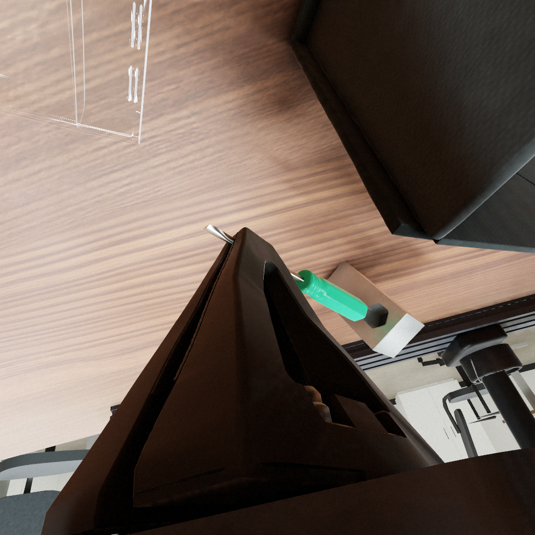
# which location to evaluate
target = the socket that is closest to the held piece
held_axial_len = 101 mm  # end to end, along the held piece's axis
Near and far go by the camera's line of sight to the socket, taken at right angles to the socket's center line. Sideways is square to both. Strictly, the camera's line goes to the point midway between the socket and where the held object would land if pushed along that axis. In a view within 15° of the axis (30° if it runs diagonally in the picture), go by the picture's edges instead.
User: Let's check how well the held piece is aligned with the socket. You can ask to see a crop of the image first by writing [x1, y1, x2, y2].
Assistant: [300, 270, 400, 370]
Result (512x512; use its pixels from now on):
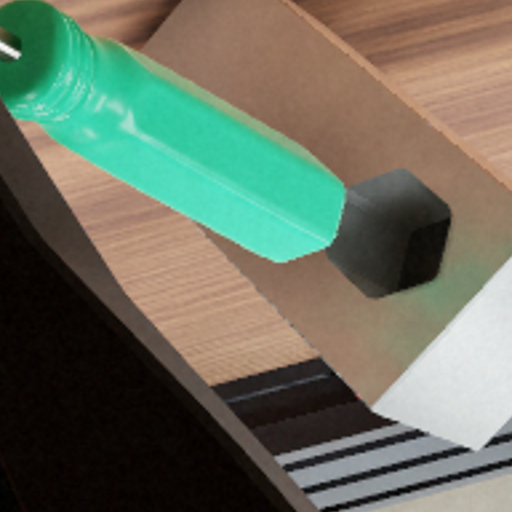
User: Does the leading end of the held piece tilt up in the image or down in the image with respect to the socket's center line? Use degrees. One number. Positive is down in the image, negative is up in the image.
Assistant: 0
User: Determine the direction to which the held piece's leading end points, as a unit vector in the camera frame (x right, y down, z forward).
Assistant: [0.65, 0.35, 0.68]
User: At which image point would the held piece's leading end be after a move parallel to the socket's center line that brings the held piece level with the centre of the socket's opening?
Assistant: (363, 244)
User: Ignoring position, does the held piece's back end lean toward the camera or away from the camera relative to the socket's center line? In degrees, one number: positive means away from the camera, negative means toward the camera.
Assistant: 0
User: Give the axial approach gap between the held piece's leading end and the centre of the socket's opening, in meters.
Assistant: 0.0144 m
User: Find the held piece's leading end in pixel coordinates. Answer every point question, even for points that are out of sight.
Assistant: (303, 212)
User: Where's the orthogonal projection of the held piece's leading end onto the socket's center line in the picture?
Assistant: (328, 199)
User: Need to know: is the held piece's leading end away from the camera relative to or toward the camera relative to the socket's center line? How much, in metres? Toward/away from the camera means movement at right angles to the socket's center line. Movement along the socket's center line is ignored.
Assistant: away, 0.0017 m
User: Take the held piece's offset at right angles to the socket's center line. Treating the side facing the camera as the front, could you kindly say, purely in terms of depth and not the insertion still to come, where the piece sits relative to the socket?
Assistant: Behind it
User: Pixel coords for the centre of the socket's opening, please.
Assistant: (387, 233)
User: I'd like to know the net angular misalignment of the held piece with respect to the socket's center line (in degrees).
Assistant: 1°
